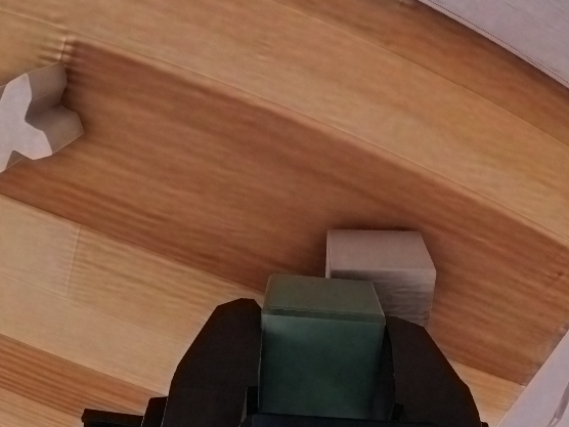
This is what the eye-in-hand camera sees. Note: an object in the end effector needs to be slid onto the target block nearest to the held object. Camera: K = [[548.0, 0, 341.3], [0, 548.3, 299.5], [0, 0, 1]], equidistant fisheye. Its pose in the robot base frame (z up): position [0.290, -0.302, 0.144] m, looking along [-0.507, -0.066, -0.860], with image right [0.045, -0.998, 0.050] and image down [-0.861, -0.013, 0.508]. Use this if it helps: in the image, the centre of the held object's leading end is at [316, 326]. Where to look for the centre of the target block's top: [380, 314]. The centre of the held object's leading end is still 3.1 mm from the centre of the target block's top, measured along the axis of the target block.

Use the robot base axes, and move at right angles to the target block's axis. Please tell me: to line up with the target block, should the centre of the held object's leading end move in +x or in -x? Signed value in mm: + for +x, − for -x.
2.1
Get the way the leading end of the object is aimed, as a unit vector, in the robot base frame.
[-0.20, 0.01, -0.98]
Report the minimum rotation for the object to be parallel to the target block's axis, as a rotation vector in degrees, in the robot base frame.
[0, -11, 0]
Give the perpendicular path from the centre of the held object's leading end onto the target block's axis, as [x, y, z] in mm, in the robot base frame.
[2.1, -18.5, 0.0]
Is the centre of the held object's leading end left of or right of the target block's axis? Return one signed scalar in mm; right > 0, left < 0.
-18.6
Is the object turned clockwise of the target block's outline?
Yes.
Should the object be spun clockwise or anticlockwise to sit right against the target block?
anticlockwise
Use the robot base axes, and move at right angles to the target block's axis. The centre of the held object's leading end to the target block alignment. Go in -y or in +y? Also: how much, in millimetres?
-y, 18.5 mm
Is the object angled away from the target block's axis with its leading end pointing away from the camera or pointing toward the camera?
away
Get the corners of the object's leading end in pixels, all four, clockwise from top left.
[269, 272], [372, 280], [360, 375], [263, 369]
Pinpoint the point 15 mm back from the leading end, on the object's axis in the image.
[318, 347]
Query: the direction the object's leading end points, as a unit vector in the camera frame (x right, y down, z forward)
[-0.07, -0.33, 0.94]
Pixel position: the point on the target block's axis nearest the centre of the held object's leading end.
[381, 320]
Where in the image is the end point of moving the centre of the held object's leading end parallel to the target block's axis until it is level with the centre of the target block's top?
[316, 320]
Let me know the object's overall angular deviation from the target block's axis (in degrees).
11.3°
